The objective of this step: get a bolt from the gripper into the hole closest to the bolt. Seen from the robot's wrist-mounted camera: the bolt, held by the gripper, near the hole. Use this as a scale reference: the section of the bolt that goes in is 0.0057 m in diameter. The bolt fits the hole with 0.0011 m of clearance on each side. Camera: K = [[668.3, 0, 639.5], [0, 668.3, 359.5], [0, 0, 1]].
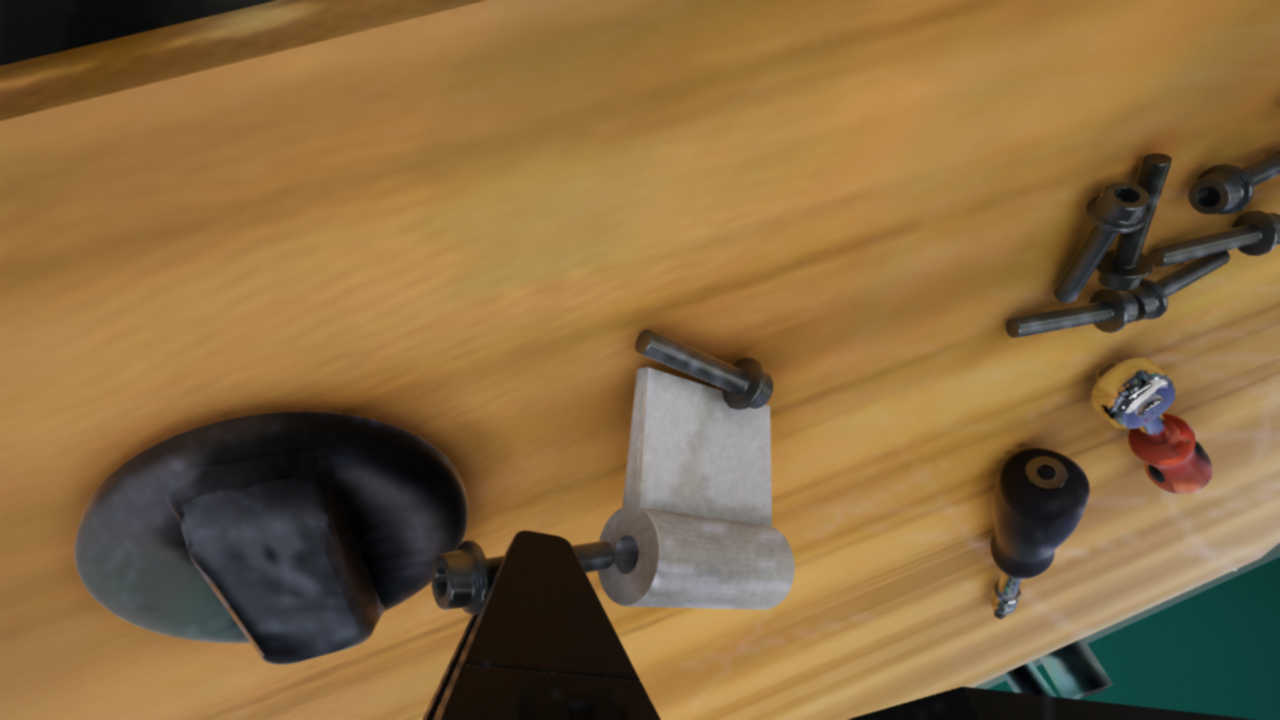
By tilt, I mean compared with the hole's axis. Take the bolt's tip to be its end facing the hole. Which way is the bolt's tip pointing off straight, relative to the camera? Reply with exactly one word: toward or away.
toward

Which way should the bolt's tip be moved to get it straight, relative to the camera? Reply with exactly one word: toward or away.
away

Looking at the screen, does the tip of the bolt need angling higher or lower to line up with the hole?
Lower

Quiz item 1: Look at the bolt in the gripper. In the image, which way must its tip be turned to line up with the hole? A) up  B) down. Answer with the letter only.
B

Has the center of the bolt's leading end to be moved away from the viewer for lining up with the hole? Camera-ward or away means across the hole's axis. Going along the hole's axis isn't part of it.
no

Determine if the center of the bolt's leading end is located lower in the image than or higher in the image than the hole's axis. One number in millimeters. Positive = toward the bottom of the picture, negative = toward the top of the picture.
0.3

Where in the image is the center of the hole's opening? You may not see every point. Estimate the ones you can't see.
[626, 554]

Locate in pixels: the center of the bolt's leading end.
[607, 554]

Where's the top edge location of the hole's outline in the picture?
[627, 534]

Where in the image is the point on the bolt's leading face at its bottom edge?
[607, 568]

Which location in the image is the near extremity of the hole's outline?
[638, 555]

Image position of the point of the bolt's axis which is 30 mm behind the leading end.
[474, 576]

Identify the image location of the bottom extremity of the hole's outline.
[624, 574]

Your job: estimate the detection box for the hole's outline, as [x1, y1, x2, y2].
[614, 535, 638, 574]

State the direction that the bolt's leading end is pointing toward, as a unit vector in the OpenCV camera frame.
[0.78, 0.04, 0.62]

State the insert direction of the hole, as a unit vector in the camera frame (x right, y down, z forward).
[0.75, 0.24, 0.61]

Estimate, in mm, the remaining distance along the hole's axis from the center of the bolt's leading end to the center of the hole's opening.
2.1 mm

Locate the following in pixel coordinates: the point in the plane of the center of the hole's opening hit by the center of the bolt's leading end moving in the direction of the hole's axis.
[614, 554]
